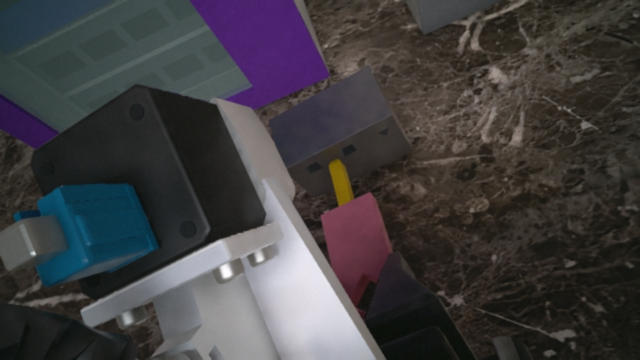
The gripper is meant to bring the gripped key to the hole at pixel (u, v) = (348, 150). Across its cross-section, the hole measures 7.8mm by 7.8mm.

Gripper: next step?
Tilt the gripped key's tail end 3° right and 9° away from the camera, pivoting on its leading end. Shift the gripped key 8.5 mm right and 1.5 mm toward the camera. Then slide it straight in.
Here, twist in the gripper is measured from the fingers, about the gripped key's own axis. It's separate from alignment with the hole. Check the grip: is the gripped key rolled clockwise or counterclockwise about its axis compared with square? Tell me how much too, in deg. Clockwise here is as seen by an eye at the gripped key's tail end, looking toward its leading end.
Can't tell exactly from this view: probably between 30° clockwise and 3° counterclockwise. A closer look or another angle would help.
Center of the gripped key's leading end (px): x=335, y=162
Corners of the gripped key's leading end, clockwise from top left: x=328, y=162, x=338, y=157, x=342, y=163, x=333, y=167
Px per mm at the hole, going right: 1.8
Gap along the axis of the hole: 3.7 mm
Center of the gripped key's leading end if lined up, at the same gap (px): x=350, y=155
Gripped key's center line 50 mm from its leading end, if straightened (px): x=364, y=244
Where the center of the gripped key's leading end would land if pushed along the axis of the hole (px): x=334, y=157
